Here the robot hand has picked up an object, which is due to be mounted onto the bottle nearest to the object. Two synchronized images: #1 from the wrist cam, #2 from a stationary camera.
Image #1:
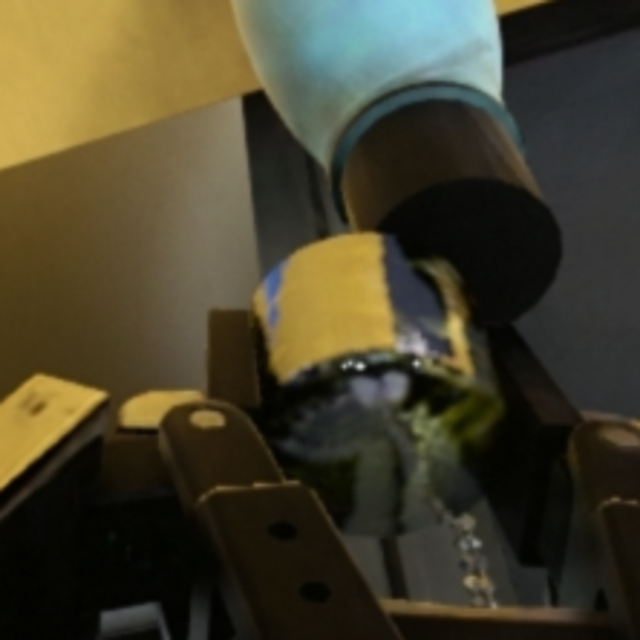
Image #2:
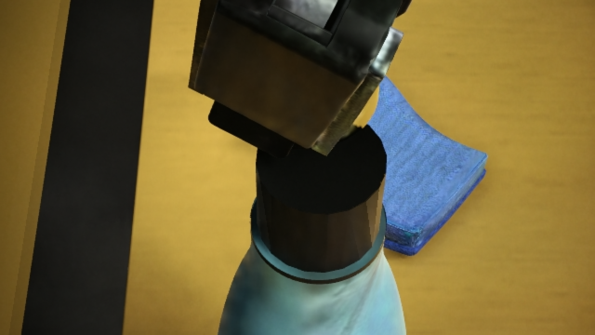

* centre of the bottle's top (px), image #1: [461, 263]
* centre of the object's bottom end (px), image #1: [361, 324]
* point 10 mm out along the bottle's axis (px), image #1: [476, 300]
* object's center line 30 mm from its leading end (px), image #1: [378, 460]
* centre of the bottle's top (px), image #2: [321, 159]
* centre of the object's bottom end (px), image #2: [304, 93]
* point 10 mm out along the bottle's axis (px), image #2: [322, 135]
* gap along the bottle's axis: 3 mm
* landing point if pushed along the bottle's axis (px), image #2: [303, 100]
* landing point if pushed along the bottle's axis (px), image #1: [359, 312]
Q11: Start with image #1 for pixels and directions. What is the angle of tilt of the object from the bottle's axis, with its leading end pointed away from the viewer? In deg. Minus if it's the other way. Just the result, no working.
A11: 0
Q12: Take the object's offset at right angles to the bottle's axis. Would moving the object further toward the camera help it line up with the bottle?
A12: Yes
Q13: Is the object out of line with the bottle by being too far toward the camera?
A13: No
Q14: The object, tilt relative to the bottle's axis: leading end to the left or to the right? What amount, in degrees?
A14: right, 4 deg
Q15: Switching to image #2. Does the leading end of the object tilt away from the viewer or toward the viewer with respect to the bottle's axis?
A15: toward
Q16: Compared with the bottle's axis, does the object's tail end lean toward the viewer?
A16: no
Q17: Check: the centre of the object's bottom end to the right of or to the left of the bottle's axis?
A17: left
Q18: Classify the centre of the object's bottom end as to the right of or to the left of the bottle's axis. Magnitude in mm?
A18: left, 5 mm
